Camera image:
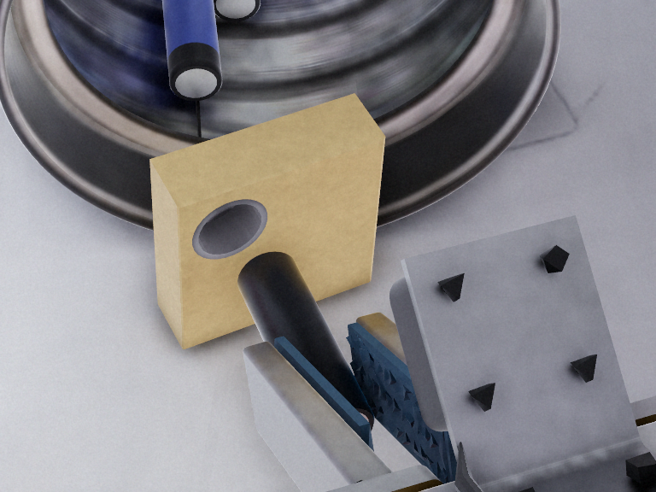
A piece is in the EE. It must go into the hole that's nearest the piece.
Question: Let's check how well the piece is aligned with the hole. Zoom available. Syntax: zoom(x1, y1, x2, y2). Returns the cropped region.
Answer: zoom(150, 190, 400, 440)
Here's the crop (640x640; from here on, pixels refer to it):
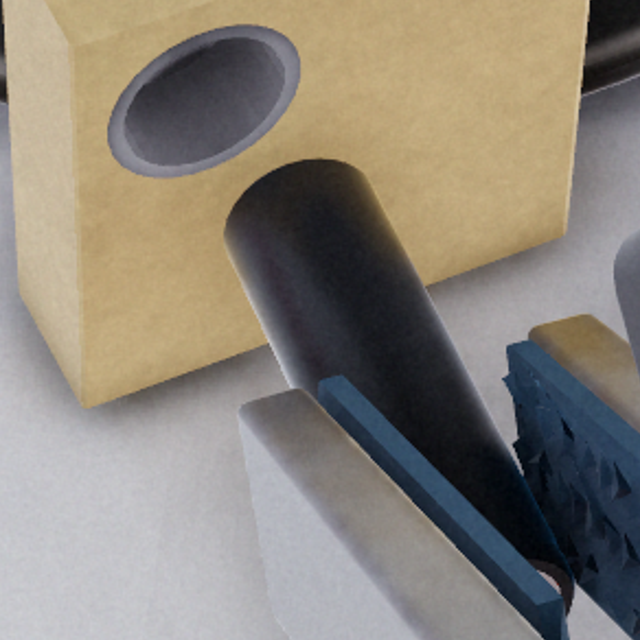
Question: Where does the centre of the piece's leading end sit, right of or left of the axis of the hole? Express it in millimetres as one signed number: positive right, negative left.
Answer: +2
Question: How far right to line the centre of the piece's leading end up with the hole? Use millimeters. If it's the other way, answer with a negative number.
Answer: -2
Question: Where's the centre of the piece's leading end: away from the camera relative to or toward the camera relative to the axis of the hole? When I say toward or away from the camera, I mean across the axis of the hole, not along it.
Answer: away
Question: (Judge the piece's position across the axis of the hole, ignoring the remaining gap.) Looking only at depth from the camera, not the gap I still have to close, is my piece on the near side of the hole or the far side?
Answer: It's on the far side.
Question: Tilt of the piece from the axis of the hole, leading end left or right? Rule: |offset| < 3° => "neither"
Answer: right
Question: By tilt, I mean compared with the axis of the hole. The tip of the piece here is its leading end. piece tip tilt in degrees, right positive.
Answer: 4
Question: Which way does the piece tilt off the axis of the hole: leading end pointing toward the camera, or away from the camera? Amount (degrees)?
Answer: away, 8°
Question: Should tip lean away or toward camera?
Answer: toward
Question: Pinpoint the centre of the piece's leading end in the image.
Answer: [292, 204]
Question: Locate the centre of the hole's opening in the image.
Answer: [204, 102]
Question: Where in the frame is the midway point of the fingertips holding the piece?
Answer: [435, 465]
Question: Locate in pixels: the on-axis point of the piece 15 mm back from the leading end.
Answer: [349, 319]
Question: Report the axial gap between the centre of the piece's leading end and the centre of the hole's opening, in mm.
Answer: 9 mm
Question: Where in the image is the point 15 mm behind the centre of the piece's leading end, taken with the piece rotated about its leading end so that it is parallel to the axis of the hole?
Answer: [365, 325]
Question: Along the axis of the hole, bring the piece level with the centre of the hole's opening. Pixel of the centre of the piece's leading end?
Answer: [249, 133]
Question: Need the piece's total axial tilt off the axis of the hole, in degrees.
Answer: 8°
